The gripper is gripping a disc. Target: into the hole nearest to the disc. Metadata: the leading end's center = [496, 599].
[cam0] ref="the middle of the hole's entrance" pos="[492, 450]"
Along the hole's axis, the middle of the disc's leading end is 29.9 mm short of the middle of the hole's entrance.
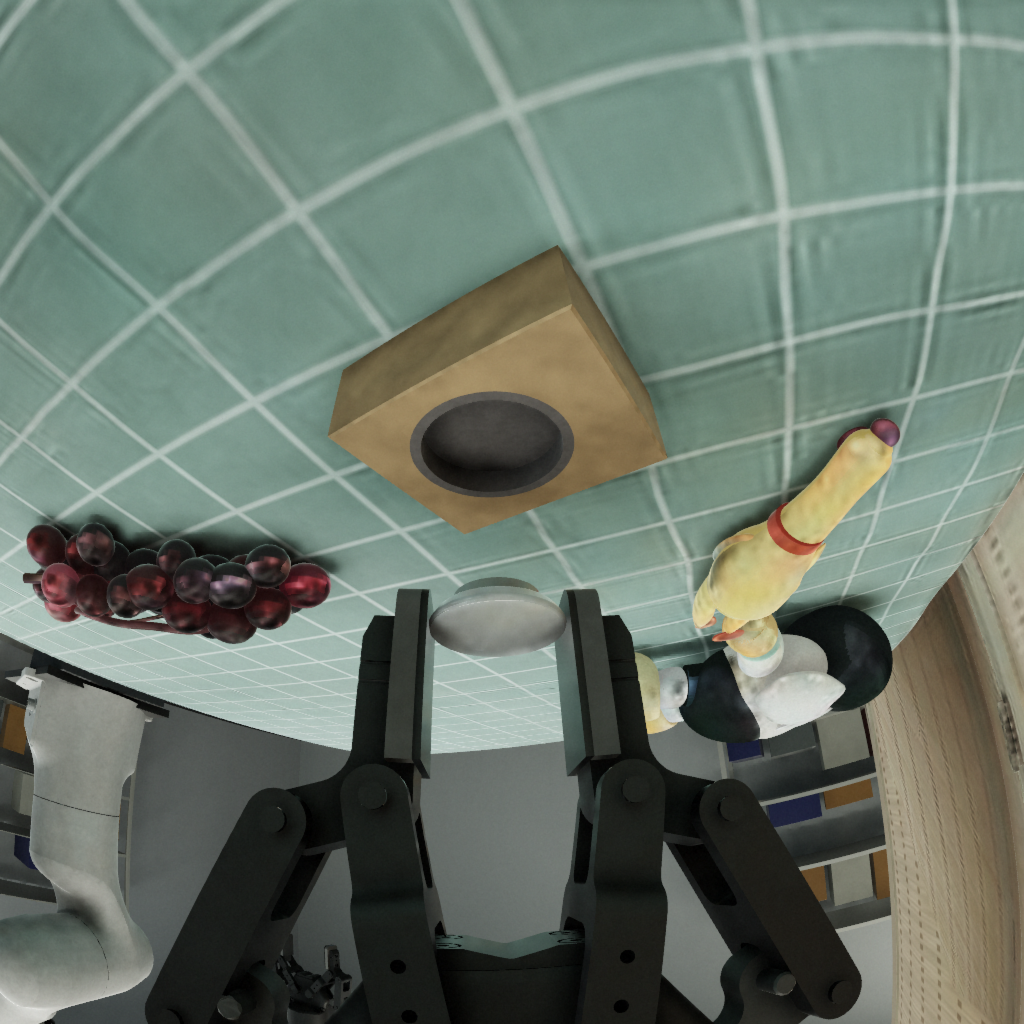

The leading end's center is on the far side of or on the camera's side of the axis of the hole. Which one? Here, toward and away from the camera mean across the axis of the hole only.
Far side
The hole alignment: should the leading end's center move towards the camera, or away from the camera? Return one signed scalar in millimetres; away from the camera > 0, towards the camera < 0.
-14.8
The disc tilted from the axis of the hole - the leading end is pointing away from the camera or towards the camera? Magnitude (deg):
Away, 5 degrees
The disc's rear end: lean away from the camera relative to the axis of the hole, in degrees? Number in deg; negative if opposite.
-5
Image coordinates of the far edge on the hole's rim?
[493, 491]
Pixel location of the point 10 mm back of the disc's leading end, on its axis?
[497, 640]
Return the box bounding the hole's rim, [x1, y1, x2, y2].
[421, 400, 563, 491]
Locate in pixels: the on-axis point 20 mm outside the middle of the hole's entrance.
[494, 525]
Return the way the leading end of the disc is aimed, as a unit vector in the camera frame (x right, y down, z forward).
[-0.04, -0.79, 0.61]
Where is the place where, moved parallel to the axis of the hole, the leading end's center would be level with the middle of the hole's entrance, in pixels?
[492, 488]
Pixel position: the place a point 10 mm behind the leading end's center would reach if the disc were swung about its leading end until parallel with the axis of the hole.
[498, 641]
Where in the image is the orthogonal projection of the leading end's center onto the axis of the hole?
[496, 569]
